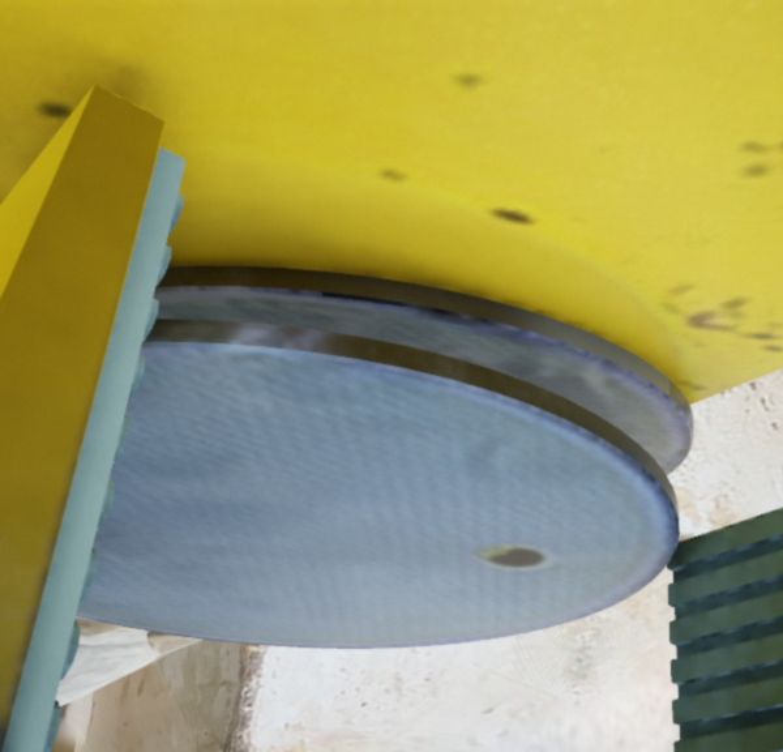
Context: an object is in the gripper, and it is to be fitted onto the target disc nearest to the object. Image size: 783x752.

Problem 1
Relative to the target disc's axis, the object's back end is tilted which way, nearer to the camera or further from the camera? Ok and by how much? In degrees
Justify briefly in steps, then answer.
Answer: If it were straight, the object would be seen about 79° from end-on
It's seen about 70° from end-on
Its back end leans 79 - 70 = 9° nearer to the camera, so its leading end points further from the camera
So: nearer, 9 deg
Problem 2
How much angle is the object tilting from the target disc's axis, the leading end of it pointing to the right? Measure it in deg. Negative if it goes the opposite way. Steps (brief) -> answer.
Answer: Leading end at (280, 525)
10 mm back along its center line: (269, 614)
If it were straight, that would be at (268, 617)
The difference has a component of 1.2 px to the right
At about 9.46 px/mm, that's 1.2 / 9.46 = 0.1 mm
Its back end leans asin(0.1 / 10) = 1° that way, so its leading end points to the left
So: -1
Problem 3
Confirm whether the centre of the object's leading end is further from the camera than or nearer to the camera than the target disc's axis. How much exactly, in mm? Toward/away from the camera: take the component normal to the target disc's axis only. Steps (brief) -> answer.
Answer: Leading end at (280, 525), target disc at (340, 435)
Gap along the axis ≈ 14.5 mm
Pushed straight on, it lands at (296, 402)
Its miss has a component of 27.7 px nearer to the camera
Scale that way ≈ 2.4 px/mm
Offset = 27.7 / 2.4 = 11.5 mm
So: nearer, 11.5 mm
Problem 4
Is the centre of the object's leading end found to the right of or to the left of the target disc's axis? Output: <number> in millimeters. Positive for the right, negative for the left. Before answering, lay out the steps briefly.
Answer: Leading end at (280, 525), target disc at (340, 435)
Gap along the axis ≈ 14.5 mm
Pushed straight on, it lands at (296, 402)
Its miss has a component of 47.3 px to the left
Scale that way ≈ 8.36 px/mm
Offset = 47.3 / 8.36 = 5.7 mm
So: -5.7
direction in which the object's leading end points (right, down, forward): [0.02, -0.88, 0.48]
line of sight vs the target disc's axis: 74 deg
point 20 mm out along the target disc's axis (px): (321, 594)
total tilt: 9 deg
